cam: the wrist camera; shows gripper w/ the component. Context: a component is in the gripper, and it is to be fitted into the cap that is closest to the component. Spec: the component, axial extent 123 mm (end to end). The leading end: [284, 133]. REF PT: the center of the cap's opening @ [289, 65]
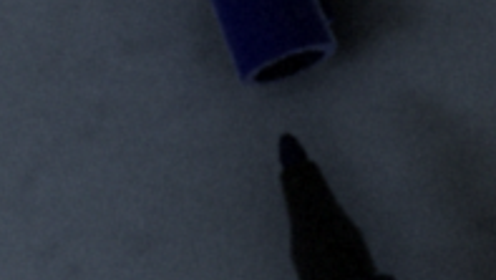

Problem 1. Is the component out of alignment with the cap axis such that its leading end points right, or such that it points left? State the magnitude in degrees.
Right, 1 degree

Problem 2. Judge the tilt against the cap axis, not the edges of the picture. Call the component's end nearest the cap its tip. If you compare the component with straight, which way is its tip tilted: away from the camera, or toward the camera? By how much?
Away from the camera, 13 degrees

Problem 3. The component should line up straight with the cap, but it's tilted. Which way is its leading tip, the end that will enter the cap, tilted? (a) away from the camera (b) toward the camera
a

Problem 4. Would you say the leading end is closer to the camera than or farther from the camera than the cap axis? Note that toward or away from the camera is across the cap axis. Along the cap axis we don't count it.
Closer

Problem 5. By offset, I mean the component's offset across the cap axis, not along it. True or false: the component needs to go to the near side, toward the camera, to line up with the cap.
False

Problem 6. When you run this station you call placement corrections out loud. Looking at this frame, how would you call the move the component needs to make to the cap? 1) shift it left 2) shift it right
2

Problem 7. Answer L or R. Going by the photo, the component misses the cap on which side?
L

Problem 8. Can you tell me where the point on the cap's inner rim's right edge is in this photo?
[324, 51]

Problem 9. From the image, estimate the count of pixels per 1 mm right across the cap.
5.6

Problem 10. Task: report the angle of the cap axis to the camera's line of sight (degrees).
76 degrees

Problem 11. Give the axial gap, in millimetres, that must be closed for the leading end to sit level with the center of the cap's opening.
12.7 mm

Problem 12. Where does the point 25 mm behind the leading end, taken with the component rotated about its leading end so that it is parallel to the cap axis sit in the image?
[340, 270]

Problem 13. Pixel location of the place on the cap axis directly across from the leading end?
[316, 132]

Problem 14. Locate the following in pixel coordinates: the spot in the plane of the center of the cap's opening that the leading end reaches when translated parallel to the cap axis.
[255, 63]
